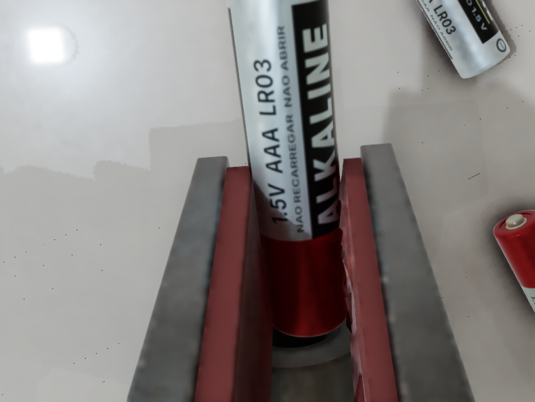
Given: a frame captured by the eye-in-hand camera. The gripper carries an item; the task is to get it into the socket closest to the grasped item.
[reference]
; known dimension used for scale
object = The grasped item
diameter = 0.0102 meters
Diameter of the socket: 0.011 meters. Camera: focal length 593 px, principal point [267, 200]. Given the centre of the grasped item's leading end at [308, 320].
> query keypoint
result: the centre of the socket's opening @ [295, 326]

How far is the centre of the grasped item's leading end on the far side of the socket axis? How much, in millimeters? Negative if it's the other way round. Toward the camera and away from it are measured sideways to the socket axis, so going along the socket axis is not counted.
-4.6
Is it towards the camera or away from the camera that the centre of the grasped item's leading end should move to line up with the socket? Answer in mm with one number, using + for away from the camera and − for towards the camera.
4.6
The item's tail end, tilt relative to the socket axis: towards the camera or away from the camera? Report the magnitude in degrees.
Towards, 9.0°
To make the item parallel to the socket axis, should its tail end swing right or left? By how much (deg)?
Left, 0.1°
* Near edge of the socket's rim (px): [297, 347]
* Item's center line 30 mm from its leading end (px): [286, 91]
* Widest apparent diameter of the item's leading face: 78 px
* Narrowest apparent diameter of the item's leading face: 47 px
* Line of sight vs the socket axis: 61.9°
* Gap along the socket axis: 3.1 mm
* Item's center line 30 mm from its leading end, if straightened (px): [284, 84]
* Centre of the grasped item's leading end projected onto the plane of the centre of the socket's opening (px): [311, 342]
